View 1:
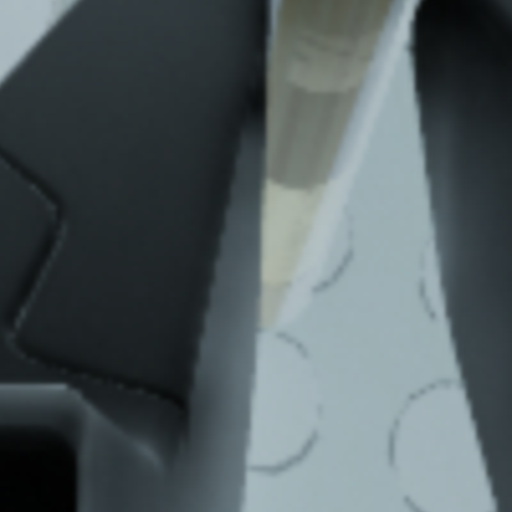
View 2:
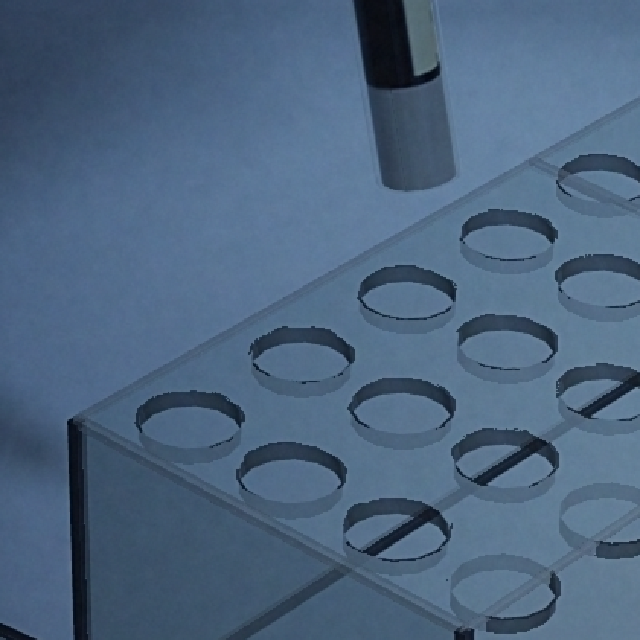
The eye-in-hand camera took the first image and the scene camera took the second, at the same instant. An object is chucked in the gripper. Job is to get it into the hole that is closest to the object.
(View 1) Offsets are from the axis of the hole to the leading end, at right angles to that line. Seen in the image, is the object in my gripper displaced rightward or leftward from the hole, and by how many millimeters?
Leftward, 3.3 mm
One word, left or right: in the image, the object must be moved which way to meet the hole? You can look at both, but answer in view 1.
right
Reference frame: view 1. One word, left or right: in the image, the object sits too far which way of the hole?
left
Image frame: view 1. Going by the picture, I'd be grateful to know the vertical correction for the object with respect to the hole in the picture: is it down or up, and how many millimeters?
Up, 3.2 mm
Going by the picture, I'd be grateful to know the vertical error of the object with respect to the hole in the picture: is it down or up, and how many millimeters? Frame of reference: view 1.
Down, 3.2 mm
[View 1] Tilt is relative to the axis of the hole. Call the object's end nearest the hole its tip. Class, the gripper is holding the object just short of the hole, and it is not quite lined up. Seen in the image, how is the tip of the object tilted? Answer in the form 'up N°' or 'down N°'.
down 12°
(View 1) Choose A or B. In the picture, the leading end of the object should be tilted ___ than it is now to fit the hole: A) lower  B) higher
B
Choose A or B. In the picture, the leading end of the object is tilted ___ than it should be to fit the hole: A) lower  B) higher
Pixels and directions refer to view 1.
A
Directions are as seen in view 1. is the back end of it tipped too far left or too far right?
right
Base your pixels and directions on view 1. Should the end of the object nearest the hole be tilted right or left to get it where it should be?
right
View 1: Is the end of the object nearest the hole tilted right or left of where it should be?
left
